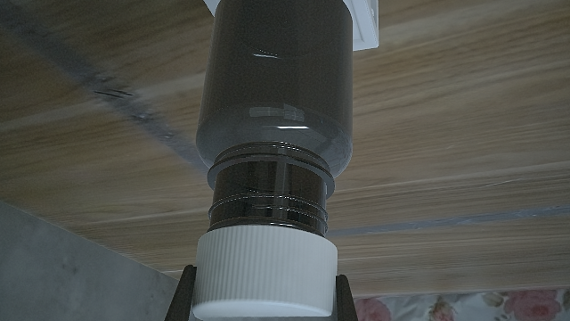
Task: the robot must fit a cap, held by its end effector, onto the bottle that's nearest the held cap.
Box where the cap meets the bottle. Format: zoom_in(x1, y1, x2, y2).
zoom_in(160, 101, 380, 321)
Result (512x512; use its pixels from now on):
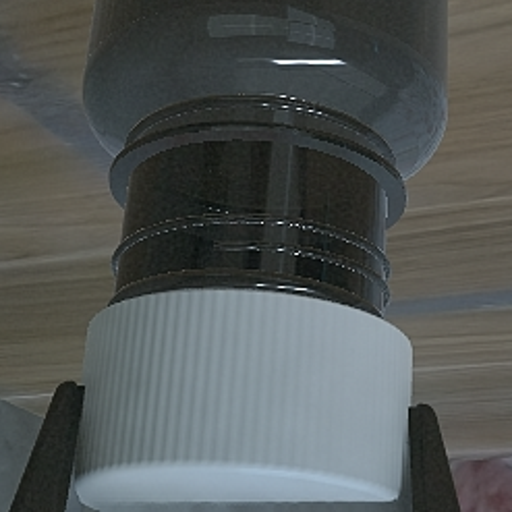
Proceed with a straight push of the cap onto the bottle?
Not yet. Move the cap 2.1 mm to the far side. Then push it straight on.
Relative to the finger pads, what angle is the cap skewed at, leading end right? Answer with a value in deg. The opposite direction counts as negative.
0
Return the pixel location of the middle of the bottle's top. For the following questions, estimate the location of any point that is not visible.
(246, 334)
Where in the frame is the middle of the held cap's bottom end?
(249, 343)
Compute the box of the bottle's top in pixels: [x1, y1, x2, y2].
[105, 283, 387, 375]
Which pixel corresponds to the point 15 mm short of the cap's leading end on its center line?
(240, 474)
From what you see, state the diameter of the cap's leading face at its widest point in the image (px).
325 px
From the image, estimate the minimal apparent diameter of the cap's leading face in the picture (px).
97 px
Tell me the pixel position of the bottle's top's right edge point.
(388, 344)
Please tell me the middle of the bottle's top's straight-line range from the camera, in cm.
15.3 cm
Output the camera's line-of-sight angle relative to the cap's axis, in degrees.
73°
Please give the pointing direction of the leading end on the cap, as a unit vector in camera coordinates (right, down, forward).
[0.05, -0.89, 0.44]
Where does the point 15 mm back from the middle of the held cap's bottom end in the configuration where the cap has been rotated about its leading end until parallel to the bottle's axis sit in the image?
(239, 474)
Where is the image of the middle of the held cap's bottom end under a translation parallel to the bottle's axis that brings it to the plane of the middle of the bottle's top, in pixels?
(251, 328)
